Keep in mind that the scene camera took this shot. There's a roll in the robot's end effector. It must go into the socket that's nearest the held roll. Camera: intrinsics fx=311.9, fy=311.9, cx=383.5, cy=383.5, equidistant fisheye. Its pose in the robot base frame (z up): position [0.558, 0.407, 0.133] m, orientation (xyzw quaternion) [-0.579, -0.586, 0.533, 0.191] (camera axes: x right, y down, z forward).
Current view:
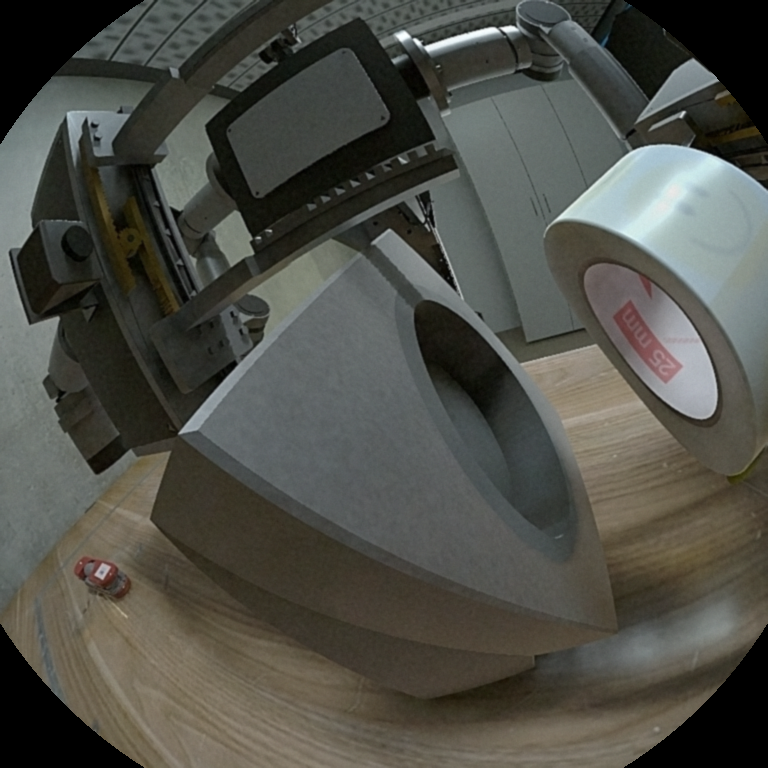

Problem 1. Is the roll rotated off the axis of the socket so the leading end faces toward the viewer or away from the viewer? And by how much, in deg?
8 deg toward

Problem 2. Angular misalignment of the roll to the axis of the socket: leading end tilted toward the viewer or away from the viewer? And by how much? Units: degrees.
8 deg toward
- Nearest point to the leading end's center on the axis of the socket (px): (618, 328)
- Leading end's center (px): (642, 358)

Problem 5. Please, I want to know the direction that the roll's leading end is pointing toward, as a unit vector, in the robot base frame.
[0.17, -0.91, -0.38]

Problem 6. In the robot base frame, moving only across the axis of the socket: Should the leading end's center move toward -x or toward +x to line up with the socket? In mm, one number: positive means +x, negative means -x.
-8.9
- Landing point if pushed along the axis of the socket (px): (519, 440)

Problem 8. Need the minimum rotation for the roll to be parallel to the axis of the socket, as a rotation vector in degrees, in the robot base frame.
[-1, 4, -9]

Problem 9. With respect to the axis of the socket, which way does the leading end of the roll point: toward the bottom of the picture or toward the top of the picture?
Down

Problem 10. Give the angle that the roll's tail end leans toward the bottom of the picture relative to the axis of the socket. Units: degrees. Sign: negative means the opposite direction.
-6
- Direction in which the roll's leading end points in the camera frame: [-0.69, 0.63, 0.36]

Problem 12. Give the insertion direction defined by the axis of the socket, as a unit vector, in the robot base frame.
[0.00, -0.92, -0.38]

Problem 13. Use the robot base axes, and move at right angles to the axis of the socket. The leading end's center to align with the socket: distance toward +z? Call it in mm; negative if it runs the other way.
3.8

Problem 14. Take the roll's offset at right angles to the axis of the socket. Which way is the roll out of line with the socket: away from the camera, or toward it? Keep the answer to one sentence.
It is out of line toward the camera.

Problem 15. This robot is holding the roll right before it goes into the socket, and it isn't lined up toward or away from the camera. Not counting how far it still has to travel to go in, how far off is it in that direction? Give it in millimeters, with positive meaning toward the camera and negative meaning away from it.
+5.1 mm
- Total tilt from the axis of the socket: 10 deg
